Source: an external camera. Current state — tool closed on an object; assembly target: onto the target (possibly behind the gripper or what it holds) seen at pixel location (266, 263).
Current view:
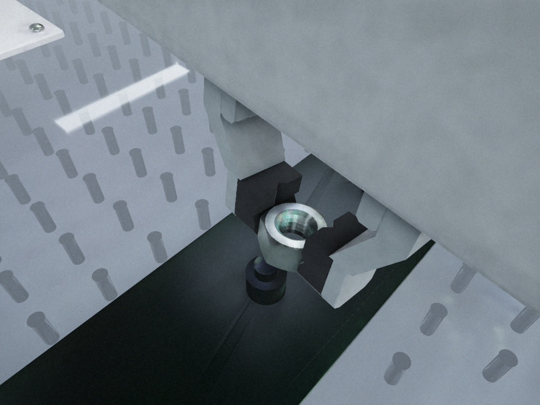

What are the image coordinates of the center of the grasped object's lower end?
(290, 247)
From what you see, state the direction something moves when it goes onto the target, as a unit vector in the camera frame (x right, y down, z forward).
[-0.01, 0.68, 0.74]
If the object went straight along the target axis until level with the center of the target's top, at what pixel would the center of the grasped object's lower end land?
(288, 270)
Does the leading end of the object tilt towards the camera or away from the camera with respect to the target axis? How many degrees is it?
Towards, 5.1 deg
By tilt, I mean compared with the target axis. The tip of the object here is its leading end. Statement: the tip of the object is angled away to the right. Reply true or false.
false
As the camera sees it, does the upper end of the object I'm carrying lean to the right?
Yes
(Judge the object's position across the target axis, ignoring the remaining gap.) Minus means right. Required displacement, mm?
8 mm
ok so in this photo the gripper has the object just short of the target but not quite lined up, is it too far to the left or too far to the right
too far to the right
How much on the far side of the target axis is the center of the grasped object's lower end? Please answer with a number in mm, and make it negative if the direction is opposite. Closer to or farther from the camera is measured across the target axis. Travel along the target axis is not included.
-3
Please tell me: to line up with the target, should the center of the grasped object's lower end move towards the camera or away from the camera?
Away
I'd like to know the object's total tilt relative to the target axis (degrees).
8.1 deg
